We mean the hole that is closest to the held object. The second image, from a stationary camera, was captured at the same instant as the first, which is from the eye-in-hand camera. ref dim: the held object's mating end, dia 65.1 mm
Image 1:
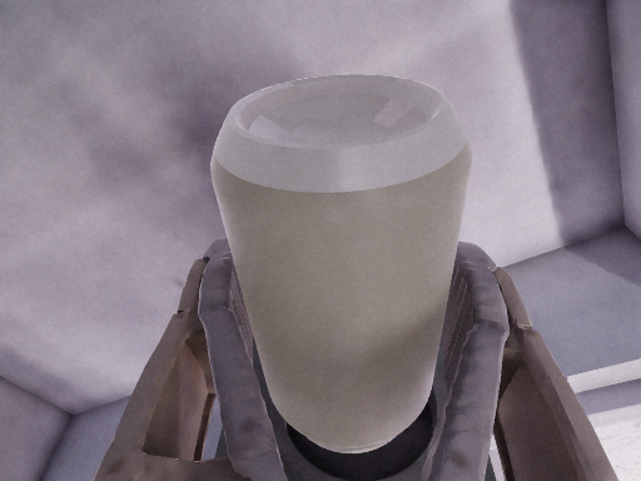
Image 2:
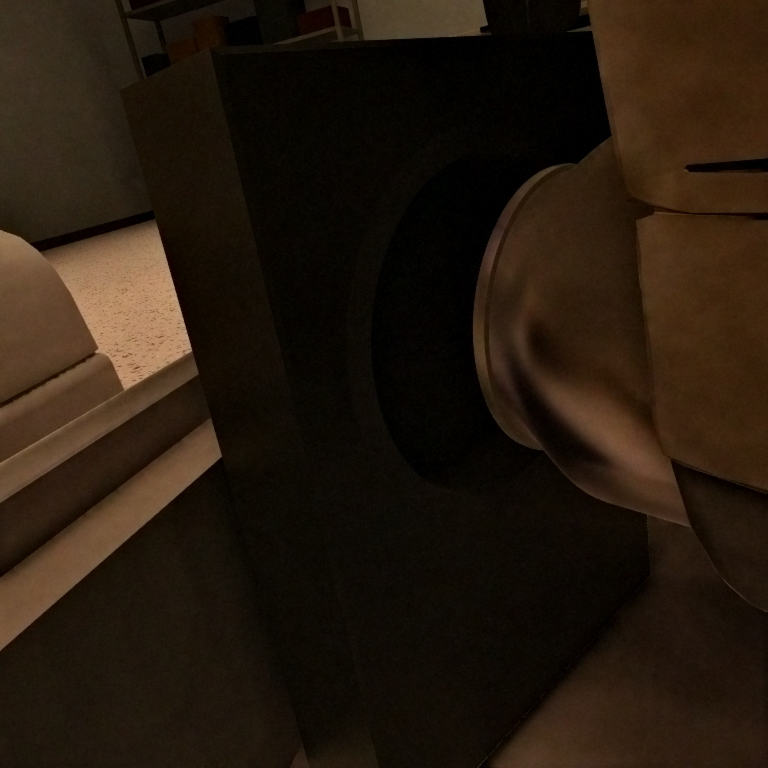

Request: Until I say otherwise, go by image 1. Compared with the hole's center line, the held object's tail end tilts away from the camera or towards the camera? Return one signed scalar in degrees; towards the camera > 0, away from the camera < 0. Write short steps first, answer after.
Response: If it were straight, the held object would be seen about 30° from end-on
It's seen about 32° from end-on
Its tail end leans 32 - 30 = 2° away from the camera, so its leading end points towards the camera
Final answer: -2
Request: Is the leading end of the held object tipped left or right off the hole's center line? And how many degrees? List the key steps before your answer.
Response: Leading end at [349, 388]
50 mm back along its center line: [345, 308]
If it were straight, that would be at [345, 311]
The difference has a component of 0.2 px left
At about 2.85 px/mm, that's 0.2 / 2.85 = 0.1 mm
Its tail end leans asin(0.1 / 50) = 0° that way
Final answer: 0°
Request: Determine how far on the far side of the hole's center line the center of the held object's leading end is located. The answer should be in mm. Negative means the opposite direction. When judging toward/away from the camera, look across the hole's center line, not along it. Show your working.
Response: Image 1: leading end at [349, 388], hole at [357, 396]
Image 2: leading end at [558, 311], hole at [496, 329]
Let g be the gap along the axis, d the offset away from image 1's camera, and s the offset to the right in image 1
s ≈ -3.8 mm
In image 1 it looks 3.2 mm out along the axis: 0.49 g + 0.87 d + 0.02 s = 3.2
In image 2 it looks 11.6 mm out along the axis: 0.8 g + 0.21 d - 0.57 s = 11.6
Solving: g = 12.7 mm, d = -3.4 mm
Final answer: -3.4
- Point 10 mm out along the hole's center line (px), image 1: [357, 384]
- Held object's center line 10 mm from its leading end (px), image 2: [606, 314]
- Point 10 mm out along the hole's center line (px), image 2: [537, 332]
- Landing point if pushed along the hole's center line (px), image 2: [505, 308]
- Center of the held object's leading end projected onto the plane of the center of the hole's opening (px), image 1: [349, 403]
